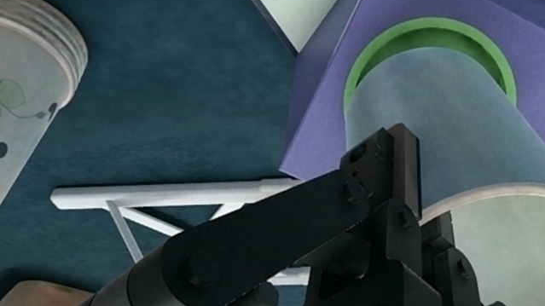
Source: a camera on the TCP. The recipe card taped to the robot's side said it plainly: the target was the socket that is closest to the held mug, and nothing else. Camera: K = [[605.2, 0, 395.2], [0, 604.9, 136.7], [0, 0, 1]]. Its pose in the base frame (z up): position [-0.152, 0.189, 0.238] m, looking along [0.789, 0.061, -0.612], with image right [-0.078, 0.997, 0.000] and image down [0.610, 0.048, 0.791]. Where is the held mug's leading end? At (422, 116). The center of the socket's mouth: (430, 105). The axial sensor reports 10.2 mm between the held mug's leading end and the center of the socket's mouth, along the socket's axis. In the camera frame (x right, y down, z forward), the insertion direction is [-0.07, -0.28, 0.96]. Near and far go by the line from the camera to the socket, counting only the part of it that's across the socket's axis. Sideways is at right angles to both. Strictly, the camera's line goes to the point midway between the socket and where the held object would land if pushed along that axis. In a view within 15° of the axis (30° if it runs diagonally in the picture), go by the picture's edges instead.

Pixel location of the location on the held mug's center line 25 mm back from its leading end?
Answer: (435, 149)
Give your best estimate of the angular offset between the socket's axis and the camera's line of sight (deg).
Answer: 15.4°
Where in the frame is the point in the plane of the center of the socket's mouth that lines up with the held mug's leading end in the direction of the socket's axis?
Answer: (419, 110)
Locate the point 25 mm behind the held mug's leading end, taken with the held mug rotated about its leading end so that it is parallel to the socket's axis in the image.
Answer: (429, 132)
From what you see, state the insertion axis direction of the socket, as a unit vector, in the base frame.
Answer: [0.59, -0.03, -0.81]
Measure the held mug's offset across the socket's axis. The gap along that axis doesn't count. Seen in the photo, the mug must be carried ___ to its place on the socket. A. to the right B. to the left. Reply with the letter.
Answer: A
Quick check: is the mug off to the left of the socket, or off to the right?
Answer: It's off to the left.
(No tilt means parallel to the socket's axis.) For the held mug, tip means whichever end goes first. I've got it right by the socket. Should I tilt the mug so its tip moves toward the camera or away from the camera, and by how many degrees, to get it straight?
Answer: Tip away from the camera, 17.4°
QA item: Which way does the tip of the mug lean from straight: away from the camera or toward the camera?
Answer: The tip leans 17.4° toward the camera.
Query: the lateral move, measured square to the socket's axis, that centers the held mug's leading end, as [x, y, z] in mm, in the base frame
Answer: [-1.9, 4.7, -1.5]
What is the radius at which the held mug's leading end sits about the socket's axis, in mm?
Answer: 5.2 mm
